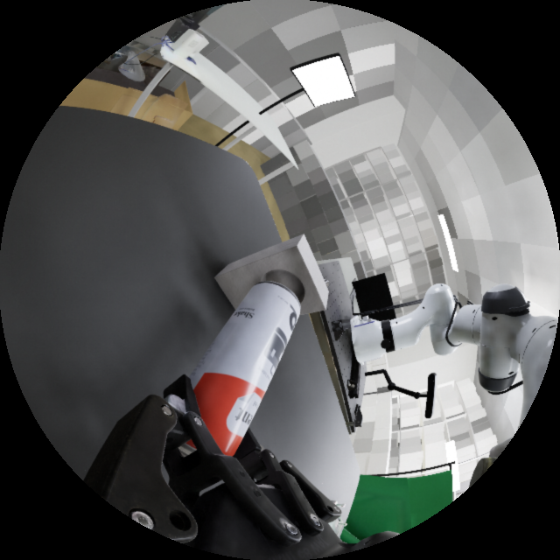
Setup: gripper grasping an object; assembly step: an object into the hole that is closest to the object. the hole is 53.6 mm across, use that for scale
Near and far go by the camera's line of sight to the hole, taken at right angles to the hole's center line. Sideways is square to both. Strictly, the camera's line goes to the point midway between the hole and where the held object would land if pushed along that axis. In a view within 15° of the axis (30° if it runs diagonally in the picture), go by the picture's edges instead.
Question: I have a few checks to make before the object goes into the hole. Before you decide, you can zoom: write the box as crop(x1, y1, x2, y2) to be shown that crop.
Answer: crop(70, 190, 410, 530)
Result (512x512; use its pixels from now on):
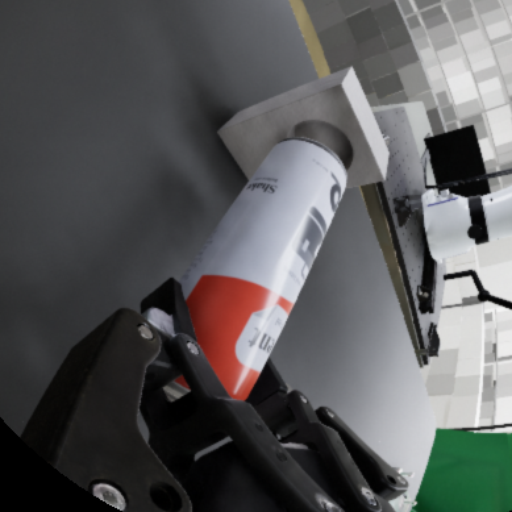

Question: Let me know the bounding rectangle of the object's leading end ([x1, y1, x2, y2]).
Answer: [273, 136, 347, 195]

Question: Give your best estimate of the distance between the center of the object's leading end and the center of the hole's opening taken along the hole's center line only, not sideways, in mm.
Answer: 36.4 mm

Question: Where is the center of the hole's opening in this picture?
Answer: [318, 151]

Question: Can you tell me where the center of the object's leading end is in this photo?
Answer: [308, 168]

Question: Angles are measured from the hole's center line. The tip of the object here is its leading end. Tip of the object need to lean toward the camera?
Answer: No

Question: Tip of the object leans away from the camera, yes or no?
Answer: No

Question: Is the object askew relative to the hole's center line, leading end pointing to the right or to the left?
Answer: right

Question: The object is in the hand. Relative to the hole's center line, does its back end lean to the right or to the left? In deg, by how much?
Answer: left, 2°

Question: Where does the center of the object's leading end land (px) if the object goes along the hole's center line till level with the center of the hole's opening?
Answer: [323, 138]

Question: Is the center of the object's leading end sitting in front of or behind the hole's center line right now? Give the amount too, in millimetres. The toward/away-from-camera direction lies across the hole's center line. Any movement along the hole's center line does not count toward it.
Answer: in front, 12.4 mm

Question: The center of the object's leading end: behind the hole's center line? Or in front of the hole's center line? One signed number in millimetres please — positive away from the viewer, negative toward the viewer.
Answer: -12.4

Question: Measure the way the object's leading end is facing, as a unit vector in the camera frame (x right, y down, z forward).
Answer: [0.36, -0.59, 0.72]
